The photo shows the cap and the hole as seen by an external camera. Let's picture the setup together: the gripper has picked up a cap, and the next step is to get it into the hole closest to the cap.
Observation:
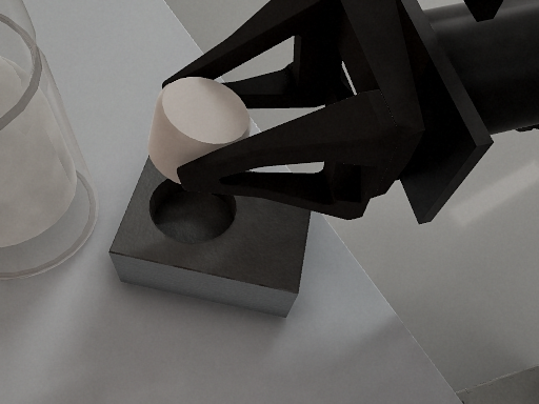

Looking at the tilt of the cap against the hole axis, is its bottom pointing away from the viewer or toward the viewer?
away
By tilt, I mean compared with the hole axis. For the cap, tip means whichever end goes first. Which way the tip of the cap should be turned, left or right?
It should be turned to the right.
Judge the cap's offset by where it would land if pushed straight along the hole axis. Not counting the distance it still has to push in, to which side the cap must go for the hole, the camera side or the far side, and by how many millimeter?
To the camera side, 4.6 mm.
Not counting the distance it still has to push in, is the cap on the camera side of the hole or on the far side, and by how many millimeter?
On the far side, 4.6 mm.
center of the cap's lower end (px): (191, 151)
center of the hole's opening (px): (193, 205)
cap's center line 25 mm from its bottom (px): (205, 116)
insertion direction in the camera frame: [-0.12, 0.52, 0.85]
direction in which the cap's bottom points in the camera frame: [-0.35, 0.47, 0.81]
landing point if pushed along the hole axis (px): (193, 198)
